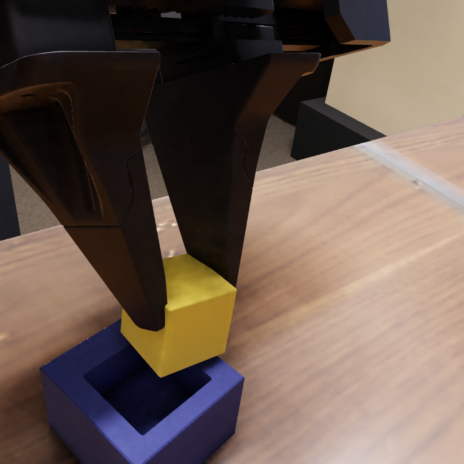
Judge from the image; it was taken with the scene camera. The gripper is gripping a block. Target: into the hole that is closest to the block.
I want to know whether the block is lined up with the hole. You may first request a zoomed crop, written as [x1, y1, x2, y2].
[30, 184, 310, 464]
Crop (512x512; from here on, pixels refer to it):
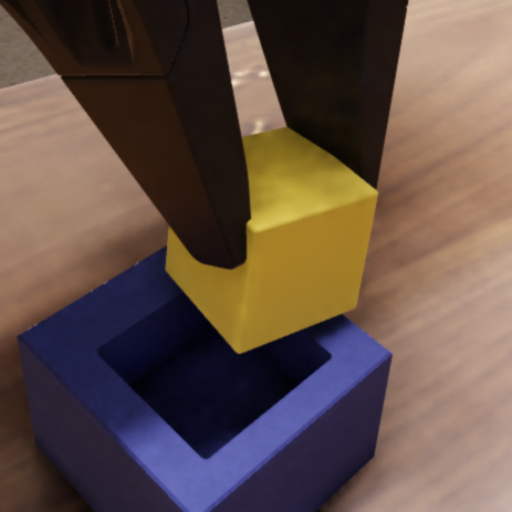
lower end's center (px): (260, 290)
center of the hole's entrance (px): (215, 353)
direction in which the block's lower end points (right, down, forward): [-0.16, 0.89, 0.43]
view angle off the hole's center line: 38°
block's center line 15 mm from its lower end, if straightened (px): (263, 228)
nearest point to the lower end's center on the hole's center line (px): (215, 341)
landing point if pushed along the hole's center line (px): (259, 301)
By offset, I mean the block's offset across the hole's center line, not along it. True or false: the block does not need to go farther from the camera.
True
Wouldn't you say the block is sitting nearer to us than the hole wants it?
No
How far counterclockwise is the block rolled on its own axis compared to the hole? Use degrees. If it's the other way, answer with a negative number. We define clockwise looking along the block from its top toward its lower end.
-10
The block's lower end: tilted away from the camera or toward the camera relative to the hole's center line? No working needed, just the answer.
toward
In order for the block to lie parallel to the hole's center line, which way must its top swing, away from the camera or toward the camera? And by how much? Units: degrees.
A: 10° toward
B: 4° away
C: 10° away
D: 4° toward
A
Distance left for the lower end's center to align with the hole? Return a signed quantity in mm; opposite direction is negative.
+7.2
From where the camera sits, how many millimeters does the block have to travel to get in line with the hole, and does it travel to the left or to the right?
7.2 mm, to the left
